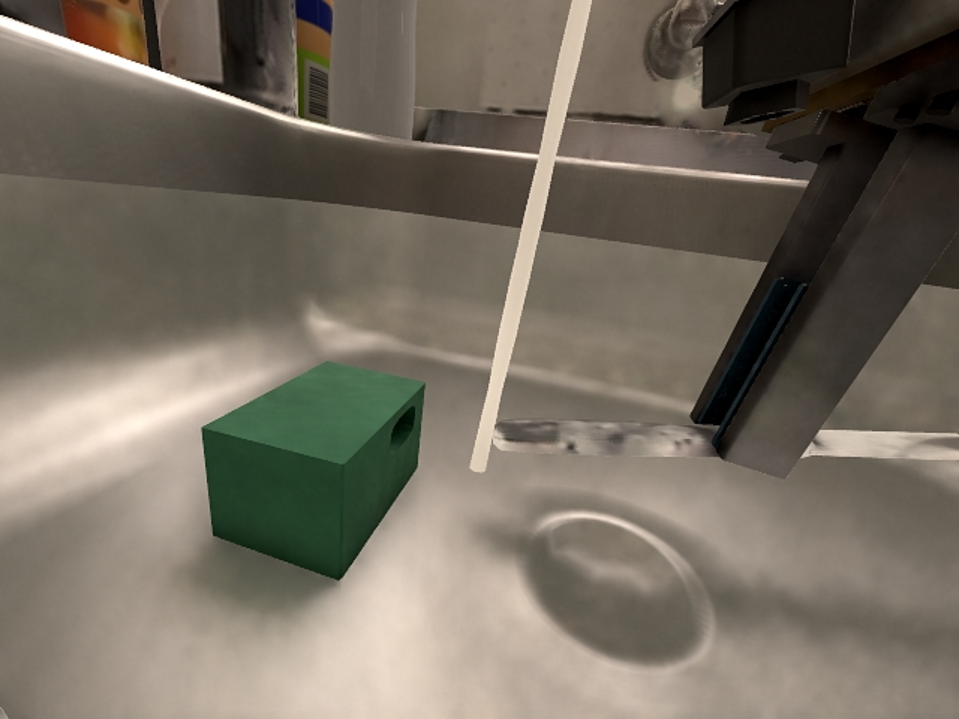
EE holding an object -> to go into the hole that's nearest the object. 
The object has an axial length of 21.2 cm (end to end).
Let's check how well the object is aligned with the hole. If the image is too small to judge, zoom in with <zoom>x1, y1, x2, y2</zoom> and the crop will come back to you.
<zoom>340, 260, 730, 650</zoom>
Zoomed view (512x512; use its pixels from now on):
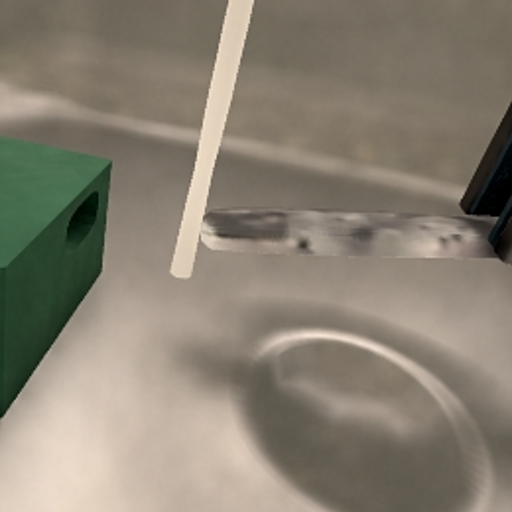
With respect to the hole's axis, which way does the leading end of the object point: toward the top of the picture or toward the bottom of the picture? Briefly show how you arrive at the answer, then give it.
Leading end at (202, 227)
50 mm back along its center line: (397, 234)
If it were straight, that would be at (395, 272)
The difference has a component of 37.8 px toward the top of the picture
At about 3.99 px/mm, that's 37.8 / 3.99 = 9.5 mm
Its rear end leans asin(9.5 / 50) = 11° that way, so its leading end points toward the bottom of the picture
So: down
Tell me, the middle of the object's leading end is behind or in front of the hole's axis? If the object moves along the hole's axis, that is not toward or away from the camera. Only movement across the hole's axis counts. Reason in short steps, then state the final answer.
Leading end at (202, 227), hole at (83, 221)
Gap along the axis ≈ 29.5 mm
Pushed straight in, it lands at (99, 203)
Its miss has a component of 11.0 px away from the viewer
Scale that way ≈ 1.13 px/mm
Offset = 11.0 / 1.13 = 9.7 mm
So: behind
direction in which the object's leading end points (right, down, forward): [-0.99, -0.01, 0.14]
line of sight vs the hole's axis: 72 deg
